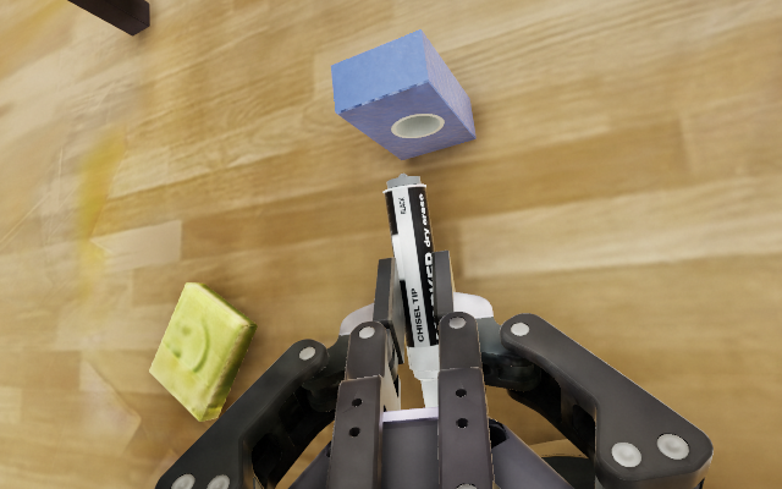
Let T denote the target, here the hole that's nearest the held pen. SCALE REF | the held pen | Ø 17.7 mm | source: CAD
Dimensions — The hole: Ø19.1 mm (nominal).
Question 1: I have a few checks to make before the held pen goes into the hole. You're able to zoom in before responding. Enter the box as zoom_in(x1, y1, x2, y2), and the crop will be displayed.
zoom_in(250, 70, 530, 350)
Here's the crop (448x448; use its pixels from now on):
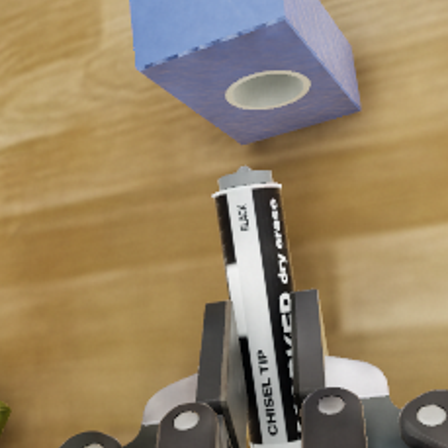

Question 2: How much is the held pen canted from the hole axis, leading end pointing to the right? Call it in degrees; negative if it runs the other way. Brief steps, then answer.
Leading end at (243, 166)
50 mm back along its center line: (271, 361)
If it were straight, that would be at (267, 361)
The difference has a component of 2.8 px to the right
At about 4.06 px/mm, that's 2.8 / 4.06 = 0.7 mm
Its back end leans asin(0.7 / 50) = 1° that way, so its leading end points to the left
=> -1

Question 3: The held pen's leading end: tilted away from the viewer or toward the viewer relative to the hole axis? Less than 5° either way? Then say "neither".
Toward

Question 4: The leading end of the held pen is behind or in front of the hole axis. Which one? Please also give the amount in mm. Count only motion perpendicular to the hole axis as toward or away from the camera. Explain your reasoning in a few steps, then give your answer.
Leading end at (243, 166), hole at (267, 91)
Gap along the axis ≈ 21.2 mm
Pushed straight in, it lands at (233, 89)
Its miss has a component of 6.7 px toward the viewer
Scale that way ≈ 1.69 px/mm
Offset = 6.7 / 1.69 = 4.0 mm
=> 4.0 mm in front

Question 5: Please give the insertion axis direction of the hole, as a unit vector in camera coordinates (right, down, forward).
[-0.11, -0.97, 0.21]

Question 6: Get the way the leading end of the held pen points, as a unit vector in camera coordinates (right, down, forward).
[-0.14, -0.99, 0.03]

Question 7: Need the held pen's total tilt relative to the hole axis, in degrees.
11
